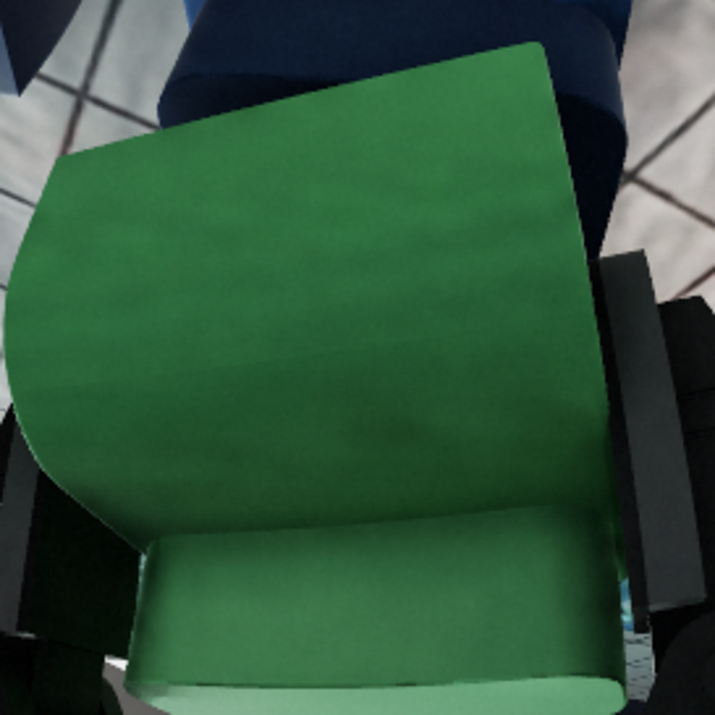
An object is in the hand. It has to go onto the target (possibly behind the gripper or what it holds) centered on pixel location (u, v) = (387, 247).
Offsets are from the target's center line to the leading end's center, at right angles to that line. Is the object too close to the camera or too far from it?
Too far

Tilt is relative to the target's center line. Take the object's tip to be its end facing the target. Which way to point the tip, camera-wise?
Toward the camera.

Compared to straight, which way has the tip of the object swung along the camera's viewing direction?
Away from the camera

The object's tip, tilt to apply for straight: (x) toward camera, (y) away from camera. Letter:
x

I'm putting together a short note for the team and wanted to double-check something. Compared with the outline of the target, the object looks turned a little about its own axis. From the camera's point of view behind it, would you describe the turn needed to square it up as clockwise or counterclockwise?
Clockwise

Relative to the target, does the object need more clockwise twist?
Yes.

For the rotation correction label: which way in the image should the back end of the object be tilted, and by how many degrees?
Left, 5°

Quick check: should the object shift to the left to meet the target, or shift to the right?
It should shift to the right.
